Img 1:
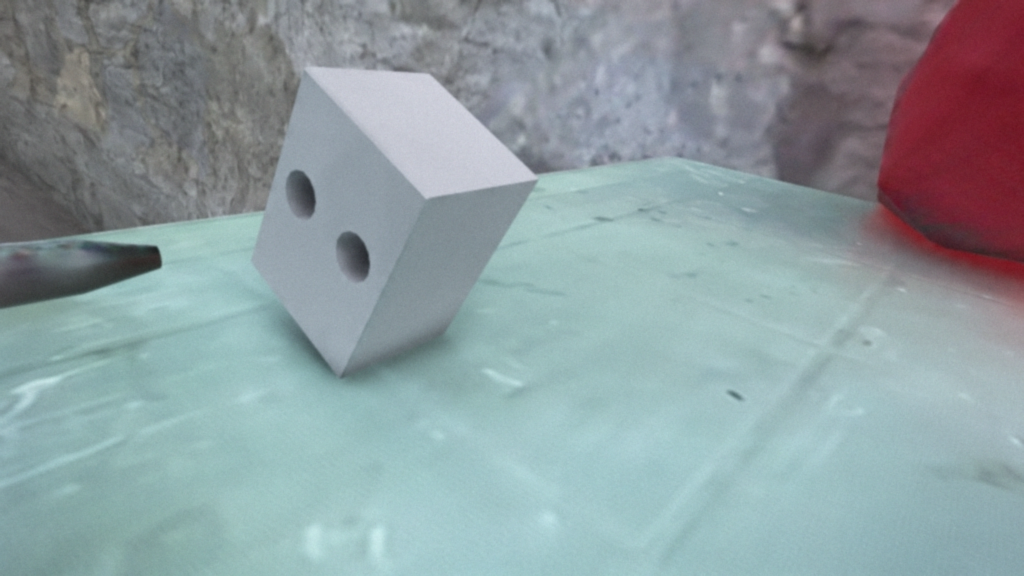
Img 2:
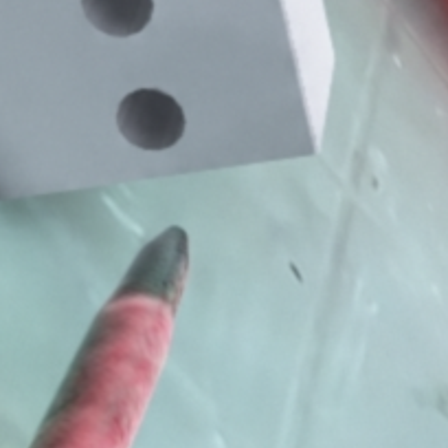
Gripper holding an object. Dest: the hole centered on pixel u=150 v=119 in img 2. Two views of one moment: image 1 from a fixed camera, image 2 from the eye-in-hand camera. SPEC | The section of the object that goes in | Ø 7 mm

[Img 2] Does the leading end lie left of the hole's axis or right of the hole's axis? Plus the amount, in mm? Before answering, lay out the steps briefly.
Leading end at (175, 237), hole at (150, 119)
Gap along the axis ≈ 32.2 mm
Pushed straight in, it lands at (212, 106)
Its miss has a component of 54.8 px right
Scale that way ≈ 7.66 px/mm
Offset = 54.8 / 7.66 = 7.2 mm
Answer: right, 7.2 mm
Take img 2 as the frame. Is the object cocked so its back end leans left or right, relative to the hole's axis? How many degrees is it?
left, 4°
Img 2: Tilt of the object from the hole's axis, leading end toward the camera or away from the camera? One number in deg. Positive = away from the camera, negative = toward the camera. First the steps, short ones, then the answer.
If it were straight, the object would be seen about 33° from end-on
It's seen about 28° from end-on
Its back end leans 33 - 28 = 5° toward the camera, so its leading end points away from the camera
Answer: 5
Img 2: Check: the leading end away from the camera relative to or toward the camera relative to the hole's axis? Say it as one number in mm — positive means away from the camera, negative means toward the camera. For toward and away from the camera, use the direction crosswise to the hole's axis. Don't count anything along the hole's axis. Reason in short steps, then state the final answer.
Img 2: leading end at (175, 237), hole at (150, 119)
Img 1: leading end at (157, 257), hole at (352, 257)
Let g be the gap along the axis, d the offset away from img 2's camera, and s the offset to the right in img 2
s ≈ 7.2 mm
In img 2 it looks 11.6 mm out along the axis: 0.5 g + 0.87 d - 0.03 s = 11.6
In img 1 it looks 22.4 mm out along the axis: 0.81 g - 0.08 d - 0.58 s = 22.4
Solving: g = 32.3 mm, d = -5.0 mm
Answer: -5.0
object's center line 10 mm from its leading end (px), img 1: (56, 268)
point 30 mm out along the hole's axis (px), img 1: (170, 301)
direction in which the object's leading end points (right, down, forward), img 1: [0.69, -0.17, 0.71]
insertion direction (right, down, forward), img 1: [0.60, -0.24, 0.76]
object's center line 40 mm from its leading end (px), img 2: (90, 420)
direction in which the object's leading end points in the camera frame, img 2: [0.15, -0.45, 0.88]
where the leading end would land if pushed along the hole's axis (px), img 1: (365, 218)
